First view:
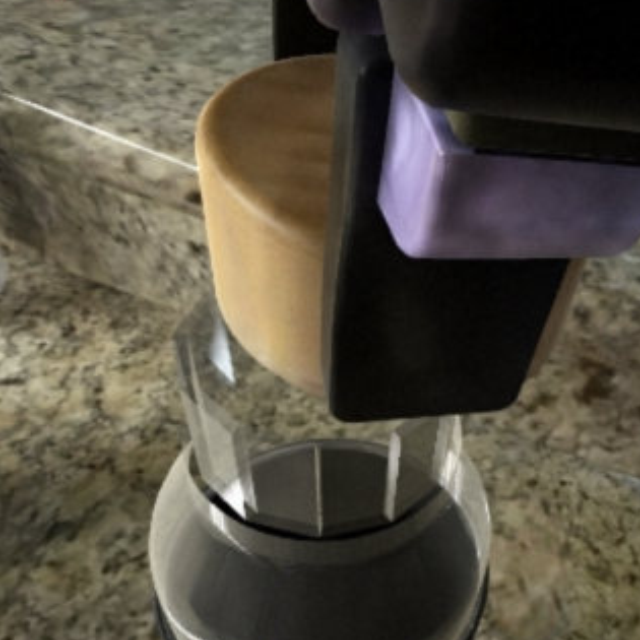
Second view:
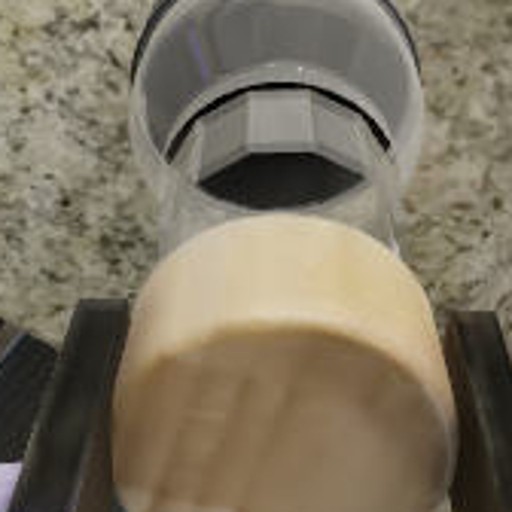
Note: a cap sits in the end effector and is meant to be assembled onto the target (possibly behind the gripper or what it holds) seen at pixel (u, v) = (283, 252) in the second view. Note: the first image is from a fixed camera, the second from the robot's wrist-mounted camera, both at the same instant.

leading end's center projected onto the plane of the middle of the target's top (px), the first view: [394, 337]
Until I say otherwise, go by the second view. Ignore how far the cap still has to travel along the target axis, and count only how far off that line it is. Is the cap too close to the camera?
No.
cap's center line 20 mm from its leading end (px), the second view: [282, 443]
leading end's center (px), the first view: [398, 289]
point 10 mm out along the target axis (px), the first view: [326, 289]
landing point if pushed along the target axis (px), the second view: [280, 302]
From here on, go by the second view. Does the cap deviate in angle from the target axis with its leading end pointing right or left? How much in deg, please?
right, 1 degree
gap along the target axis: 9.3 mm
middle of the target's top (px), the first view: [327, 342]
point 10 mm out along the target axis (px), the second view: [284, 290]
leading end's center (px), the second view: [282, 340]
